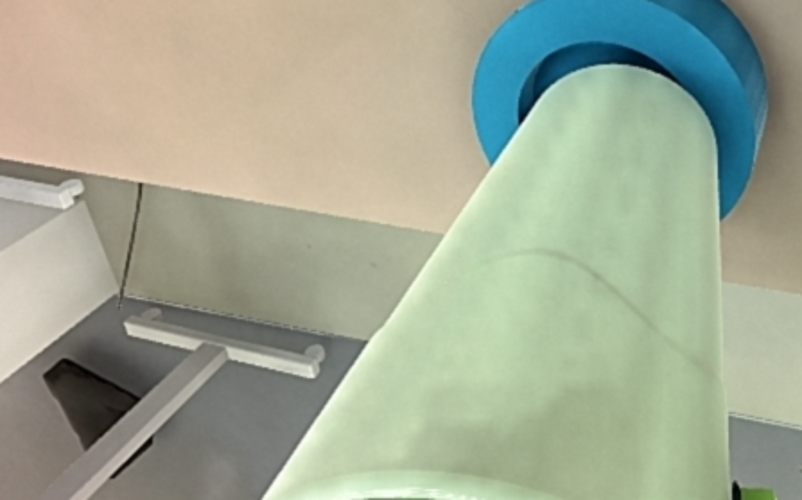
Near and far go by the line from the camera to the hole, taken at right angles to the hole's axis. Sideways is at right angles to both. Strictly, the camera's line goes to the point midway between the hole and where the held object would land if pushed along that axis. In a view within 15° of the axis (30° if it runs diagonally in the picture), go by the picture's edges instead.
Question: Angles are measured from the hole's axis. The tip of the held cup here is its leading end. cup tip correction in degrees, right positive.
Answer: 8
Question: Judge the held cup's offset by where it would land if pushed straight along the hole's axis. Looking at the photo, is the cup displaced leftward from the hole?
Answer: No
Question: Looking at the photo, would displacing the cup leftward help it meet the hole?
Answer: Yes
